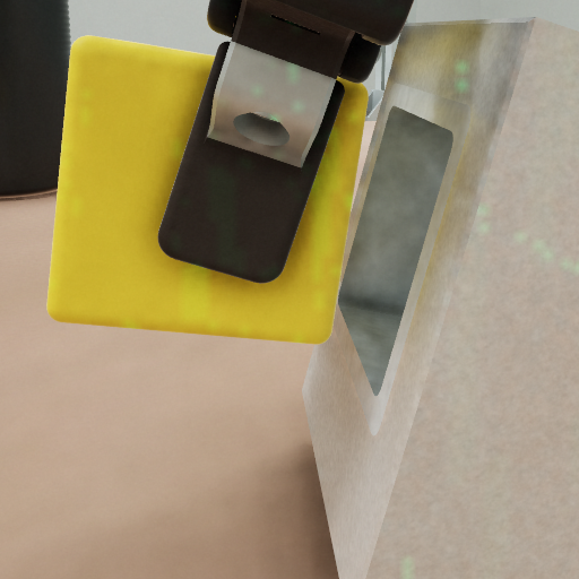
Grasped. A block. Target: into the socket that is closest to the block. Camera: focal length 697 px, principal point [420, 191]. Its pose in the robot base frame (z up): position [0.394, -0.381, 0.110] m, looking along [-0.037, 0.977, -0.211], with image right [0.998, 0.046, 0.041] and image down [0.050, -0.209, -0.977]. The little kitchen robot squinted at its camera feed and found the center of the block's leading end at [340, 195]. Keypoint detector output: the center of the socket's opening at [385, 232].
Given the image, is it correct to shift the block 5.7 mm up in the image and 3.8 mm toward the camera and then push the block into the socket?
Not yet. That move goes the wrong way. Tilt the block's rear end 5° up in the image and 6° toward the camera, pivoting on its leading end. Shift the block 5.7 mm down in the image and 3.8 mm toward the camera. Then guide it straight in.

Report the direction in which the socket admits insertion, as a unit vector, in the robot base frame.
[0.92, 0.29, -0.24]

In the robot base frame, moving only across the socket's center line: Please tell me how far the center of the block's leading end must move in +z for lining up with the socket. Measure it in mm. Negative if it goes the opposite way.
-4.7

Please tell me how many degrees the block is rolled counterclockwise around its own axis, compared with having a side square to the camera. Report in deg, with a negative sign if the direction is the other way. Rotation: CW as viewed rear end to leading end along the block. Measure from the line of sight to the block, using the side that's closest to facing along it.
-10

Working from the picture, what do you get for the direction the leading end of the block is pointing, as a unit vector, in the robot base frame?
[0.97, 0.22, -0.13]

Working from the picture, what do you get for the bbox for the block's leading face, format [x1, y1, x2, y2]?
[318, 79, 372, 348]

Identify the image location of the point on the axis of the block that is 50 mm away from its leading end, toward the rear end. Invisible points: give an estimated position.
[96, 163]

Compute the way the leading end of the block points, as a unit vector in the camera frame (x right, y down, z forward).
[0.97, 0.13, 0.21]

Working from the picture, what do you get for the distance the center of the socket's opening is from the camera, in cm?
15.2 cm

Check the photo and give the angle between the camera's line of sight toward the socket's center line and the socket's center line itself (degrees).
74°

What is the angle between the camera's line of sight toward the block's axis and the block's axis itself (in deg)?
84°

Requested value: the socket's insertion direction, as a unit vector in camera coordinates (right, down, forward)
[0.93, 0.22, 0.30]

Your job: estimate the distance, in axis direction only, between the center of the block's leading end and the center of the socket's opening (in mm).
10.6 mm

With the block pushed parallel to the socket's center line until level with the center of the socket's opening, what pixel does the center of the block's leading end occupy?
[386, 206]

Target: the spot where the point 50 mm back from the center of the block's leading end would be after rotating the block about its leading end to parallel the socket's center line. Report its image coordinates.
[95, 139]

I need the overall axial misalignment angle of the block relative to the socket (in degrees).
8°
